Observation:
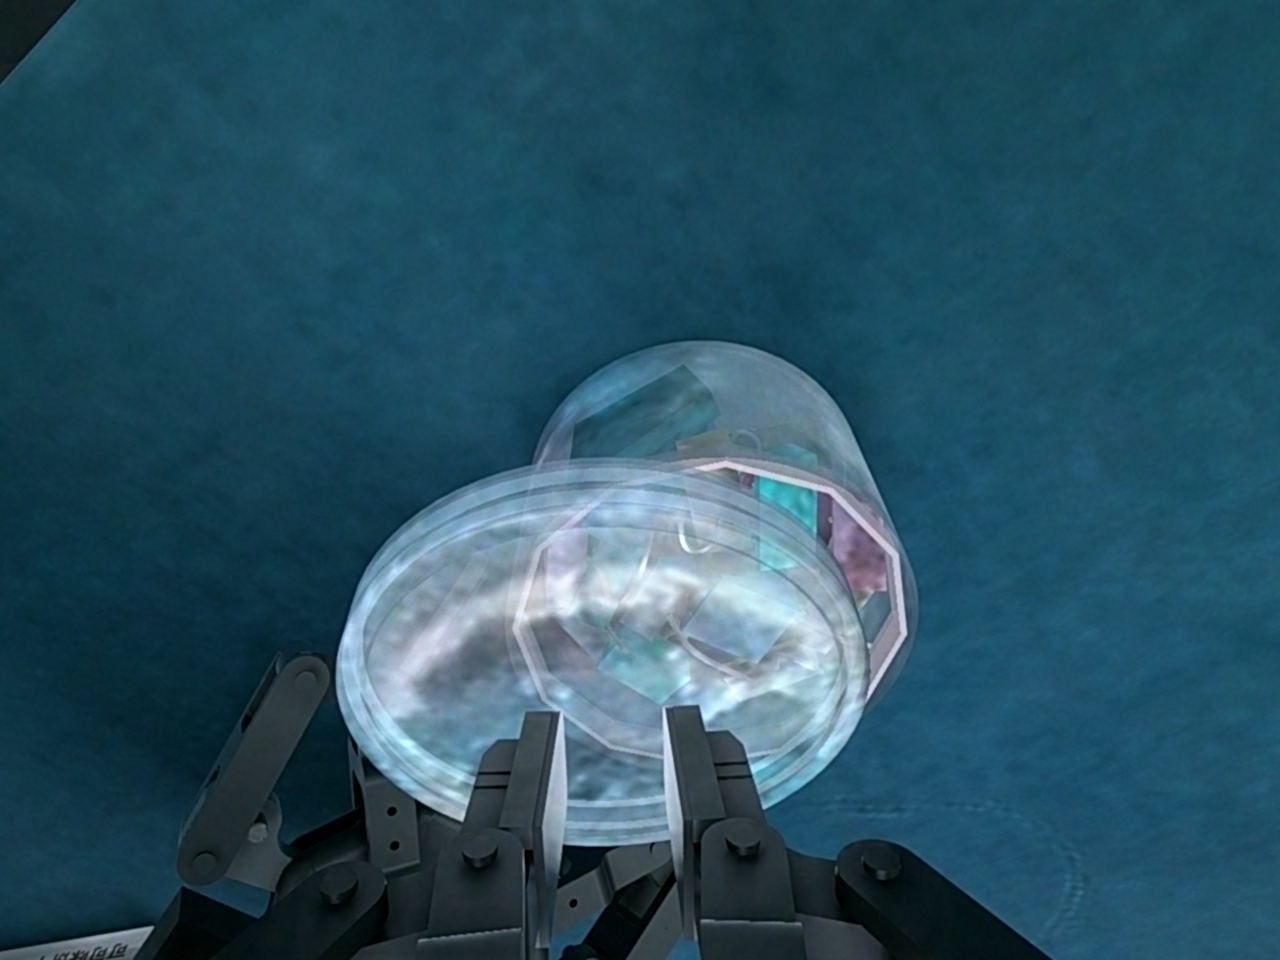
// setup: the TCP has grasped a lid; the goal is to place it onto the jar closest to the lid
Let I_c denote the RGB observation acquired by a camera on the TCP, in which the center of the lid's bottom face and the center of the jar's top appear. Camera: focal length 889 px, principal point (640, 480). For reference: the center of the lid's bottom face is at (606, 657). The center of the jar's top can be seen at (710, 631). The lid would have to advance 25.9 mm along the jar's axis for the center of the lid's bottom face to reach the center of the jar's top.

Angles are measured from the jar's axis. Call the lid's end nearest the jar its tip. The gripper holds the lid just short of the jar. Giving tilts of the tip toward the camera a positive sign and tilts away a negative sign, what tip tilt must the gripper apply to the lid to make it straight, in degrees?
-7°

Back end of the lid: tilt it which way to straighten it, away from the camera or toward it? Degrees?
Toward the camera, 7°

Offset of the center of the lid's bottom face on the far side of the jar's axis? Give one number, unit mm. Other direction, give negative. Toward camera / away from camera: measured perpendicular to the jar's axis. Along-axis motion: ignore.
-17.2
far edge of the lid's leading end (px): (620, 797)
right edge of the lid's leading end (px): (855, 643)
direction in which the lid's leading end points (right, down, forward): [-0.03, -0.62, 0.78]
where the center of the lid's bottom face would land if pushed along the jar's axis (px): (608, 578)
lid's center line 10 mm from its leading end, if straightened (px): (605, 693)
